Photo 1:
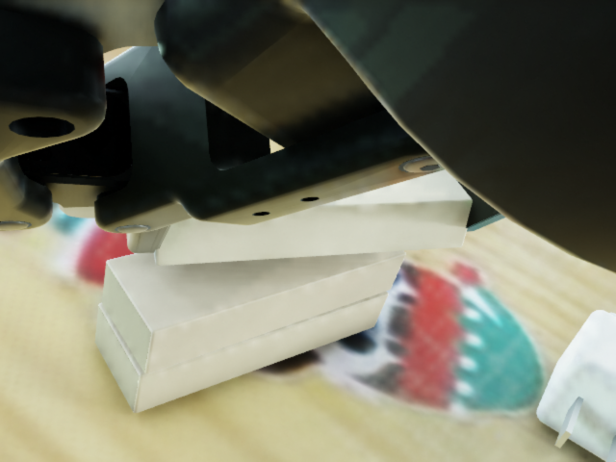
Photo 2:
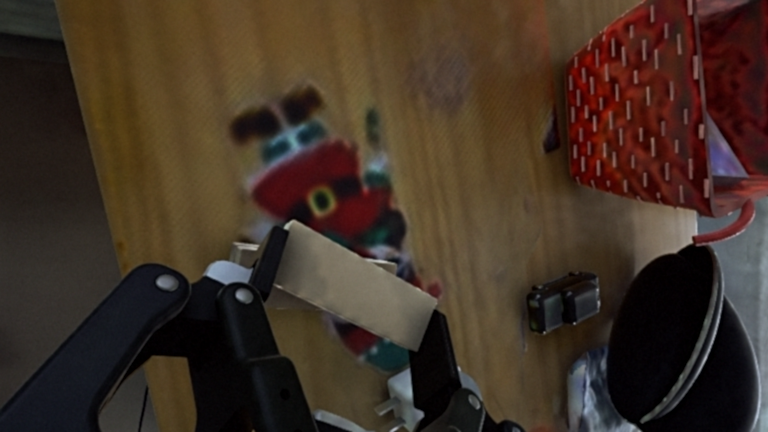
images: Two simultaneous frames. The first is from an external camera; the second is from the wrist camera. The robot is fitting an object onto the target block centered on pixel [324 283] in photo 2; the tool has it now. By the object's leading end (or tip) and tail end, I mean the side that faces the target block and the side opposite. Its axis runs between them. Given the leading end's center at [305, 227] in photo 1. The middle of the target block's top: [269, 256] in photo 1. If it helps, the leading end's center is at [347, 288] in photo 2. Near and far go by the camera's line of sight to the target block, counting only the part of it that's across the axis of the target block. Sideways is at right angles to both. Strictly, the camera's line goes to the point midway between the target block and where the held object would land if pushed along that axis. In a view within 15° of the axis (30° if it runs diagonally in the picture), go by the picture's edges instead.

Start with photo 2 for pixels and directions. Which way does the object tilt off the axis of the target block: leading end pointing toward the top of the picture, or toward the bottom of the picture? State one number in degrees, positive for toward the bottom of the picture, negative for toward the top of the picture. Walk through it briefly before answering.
Leading end at [347, 288]
10 mm back along its center line: [355, 289]
If it were straight, that would be at [356, 292]
The difference has a component of 2.7 px toward the top of the picture
At about 2.42 px/mm, that's 2.7 / 2.42 = 1.1 mm
Its tail end leans asin(1.1 / 10) = 6° that way, so its leading end points toward the bottom of the picture
Answer: 6
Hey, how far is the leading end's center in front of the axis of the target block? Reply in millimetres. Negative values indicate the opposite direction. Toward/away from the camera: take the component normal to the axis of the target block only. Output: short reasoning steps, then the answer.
Photo 2: leading end at [347, 288], target block at [324, 283]
Photo 1: leading end at [305, 227], target block at [269, 256]
Let g be the gap along the axis, d the offset away from photo 2's camera, and s the offset downward in photo 2
s ≈ -2.6 mm
In photo 2 it looks 10.3 mm out along the axis: 0.38 g + 0.93 d + 0.02 s = 10.3
In photo 1 it looks 9.2 mm out along the axis: 0.77 g + 0.25 d - 0.59 s = 9.2
Solving: g = 7.3 mm, d = 8.1 mm
Answer: -8.1
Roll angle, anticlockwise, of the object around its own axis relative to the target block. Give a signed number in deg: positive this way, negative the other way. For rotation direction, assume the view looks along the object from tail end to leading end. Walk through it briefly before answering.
Across its leading end, its midline runs from [335, 314] to [359, 263]
Matched to the target block, that would run from [345, 317] to [349, 260]
So it's rolled about 22° clockwise
Answer: -22
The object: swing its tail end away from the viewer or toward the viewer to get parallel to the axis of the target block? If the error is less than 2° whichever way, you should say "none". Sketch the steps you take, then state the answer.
Leading end at [347, 288]
10 mm back along its center line: [355, 289]
If it were straight, that would be at [356, 292]
The difference has a component of 2.3 px toward the viewer
At about 2.1 px/mm, that's 2.3 / 2.1 = 1.1 mm
Its tail end leans asin(1.1 / 10) = 6° that way, so its leading end points away from the viewer
Answer: Away
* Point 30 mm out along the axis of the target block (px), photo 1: [298, 155]
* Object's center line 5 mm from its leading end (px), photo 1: [307, 210]
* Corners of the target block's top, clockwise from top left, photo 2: [240, 247], [398, 263], [391, 312], [230, 308]
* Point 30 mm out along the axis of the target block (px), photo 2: [350, 297]
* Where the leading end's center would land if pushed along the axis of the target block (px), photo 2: [341, 285]
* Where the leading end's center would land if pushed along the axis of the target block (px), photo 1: [298, 249]
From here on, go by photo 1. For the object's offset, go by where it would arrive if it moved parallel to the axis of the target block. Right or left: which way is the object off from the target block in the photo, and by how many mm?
Right, 6.4 mm
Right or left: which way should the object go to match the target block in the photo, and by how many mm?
Left, 6.4 mm
